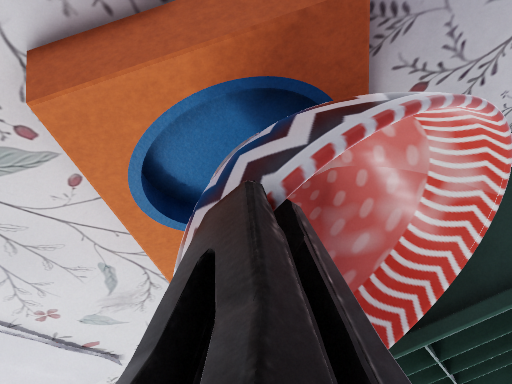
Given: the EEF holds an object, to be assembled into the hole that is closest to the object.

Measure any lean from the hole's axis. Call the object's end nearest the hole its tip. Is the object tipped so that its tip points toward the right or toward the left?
Its tip points toward the left.
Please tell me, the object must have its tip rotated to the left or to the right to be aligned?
To the right.
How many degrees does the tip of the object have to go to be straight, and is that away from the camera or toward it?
5°, toward the camera
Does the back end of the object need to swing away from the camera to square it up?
Yes
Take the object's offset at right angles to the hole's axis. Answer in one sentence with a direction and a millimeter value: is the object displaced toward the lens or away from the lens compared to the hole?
It is displaced 2.6 mm toward the lens.
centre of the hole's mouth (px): (241,167)
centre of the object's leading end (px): (264,186)
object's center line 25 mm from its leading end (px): (306,229)
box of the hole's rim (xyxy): [141, 88, 335, 227]
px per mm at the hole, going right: 2.7
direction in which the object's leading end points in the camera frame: [-0.53, -0.56, 0.63]
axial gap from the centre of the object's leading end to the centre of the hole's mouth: 13.8 mm
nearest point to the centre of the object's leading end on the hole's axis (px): (251,195)
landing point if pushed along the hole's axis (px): (253,158)
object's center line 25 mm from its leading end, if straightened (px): (285,244)
